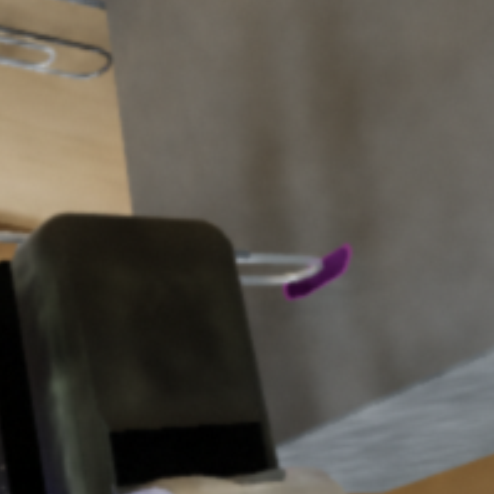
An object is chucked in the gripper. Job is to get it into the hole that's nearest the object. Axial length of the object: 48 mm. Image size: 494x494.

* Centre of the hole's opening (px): (316, 275)
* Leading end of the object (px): (314, 272)
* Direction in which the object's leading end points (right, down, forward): [0.83, 0.02, 0.56]
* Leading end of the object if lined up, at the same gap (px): (311, 275)
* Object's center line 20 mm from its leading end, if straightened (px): (170, 255)
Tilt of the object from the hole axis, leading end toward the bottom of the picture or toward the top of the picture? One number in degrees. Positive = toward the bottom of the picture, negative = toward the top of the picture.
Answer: -3
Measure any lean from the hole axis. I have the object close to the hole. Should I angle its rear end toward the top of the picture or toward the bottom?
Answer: Top
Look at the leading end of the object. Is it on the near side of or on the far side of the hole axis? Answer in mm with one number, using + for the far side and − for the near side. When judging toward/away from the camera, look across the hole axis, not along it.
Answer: -0.4
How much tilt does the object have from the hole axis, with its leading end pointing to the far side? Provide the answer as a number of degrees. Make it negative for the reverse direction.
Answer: 1
